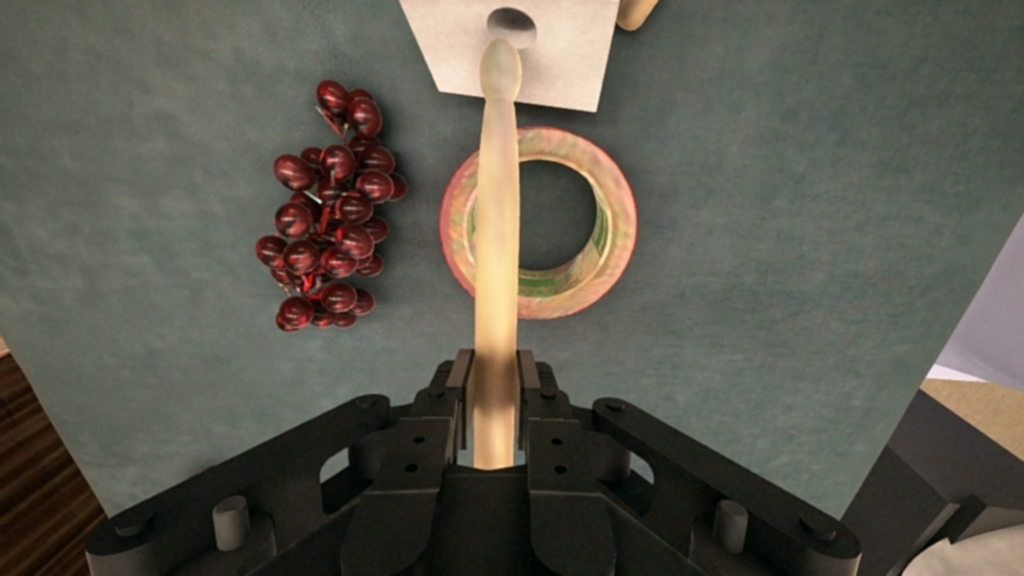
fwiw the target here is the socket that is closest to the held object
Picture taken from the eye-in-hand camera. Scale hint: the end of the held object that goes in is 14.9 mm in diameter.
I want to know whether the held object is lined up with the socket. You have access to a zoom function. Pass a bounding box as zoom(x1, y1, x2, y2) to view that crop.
zoom(340, 0, 610, 270)
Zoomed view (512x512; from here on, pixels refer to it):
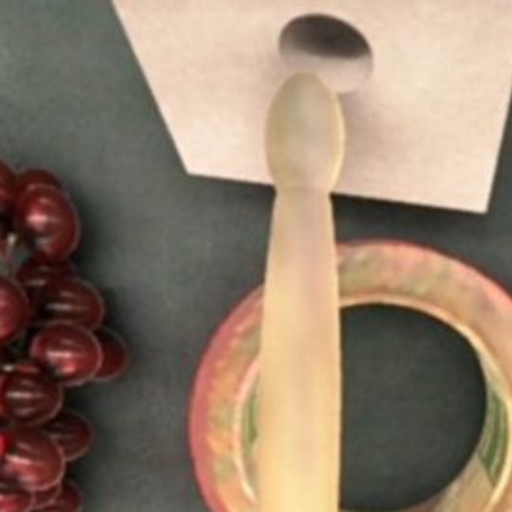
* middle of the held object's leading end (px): (305, 72)
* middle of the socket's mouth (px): (326, 55)
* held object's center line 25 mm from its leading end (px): (302, 217)
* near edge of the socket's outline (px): (335, 16)
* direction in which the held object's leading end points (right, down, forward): [0.02, -0.99, -0.17]
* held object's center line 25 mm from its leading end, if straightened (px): (276, 198)
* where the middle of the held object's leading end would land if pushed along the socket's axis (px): (310, 50)
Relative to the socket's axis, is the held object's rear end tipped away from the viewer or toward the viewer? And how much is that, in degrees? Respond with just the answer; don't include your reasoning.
14° away
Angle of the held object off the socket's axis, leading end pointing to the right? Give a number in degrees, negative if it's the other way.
-12
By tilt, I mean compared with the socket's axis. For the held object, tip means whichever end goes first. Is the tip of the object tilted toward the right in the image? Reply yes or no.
no
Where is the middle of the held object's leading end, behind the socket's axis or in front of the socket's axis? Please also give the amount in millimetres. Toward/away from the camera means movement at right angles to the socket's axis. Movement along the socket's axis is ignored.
0.0 mm
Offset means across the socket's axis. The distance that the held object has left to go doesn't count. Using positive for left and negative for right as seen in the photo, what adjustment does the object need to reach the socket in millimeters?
-3.0 mm
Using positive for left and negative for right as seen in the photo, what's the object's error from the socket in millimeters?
+3.0 mm
